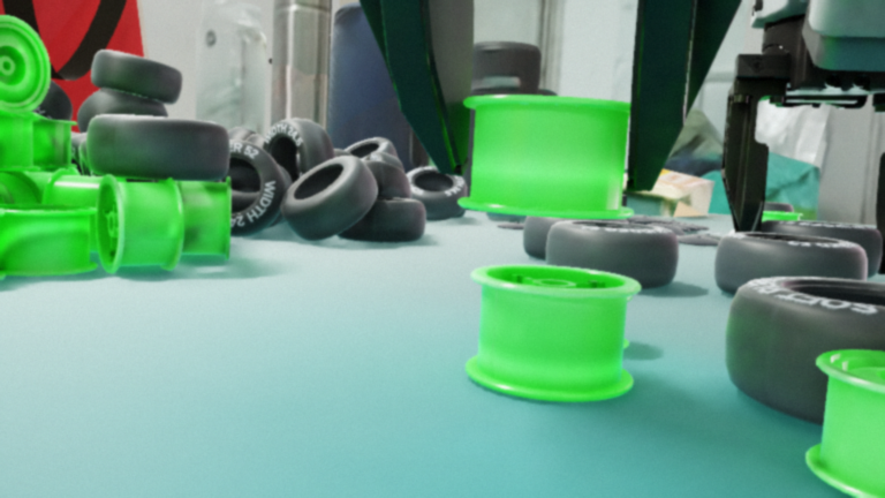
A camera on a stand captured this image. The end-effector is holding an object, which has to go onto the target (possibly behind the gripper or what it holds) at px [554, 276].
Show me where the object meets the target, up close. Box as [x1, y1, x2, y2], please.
[390, 10, 740, 360]
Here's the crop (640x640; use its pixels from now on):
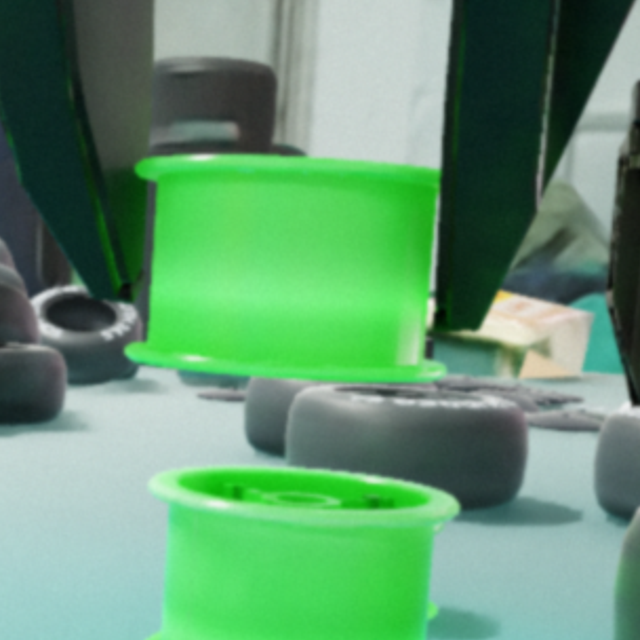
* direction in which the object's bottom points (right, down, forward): [-0.05, 0.99, 0.13]
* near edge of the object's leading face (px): (280, 378)
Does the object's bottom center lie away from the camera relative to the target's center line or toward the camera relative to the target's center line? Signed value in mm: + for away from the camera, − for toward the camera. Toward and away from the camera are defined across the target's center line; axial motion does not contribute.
-4
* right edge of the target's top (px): (460, 498)
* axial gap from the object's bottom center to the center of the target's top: 13 mm
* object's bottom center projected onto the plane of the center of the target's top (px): (274, 490)
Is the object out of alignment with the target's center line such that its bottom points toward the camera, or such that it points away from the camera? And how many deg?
away, 1°
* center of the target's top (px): (301, 487)
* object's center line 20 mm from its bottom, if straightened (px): (295, 176)
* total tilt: 1°
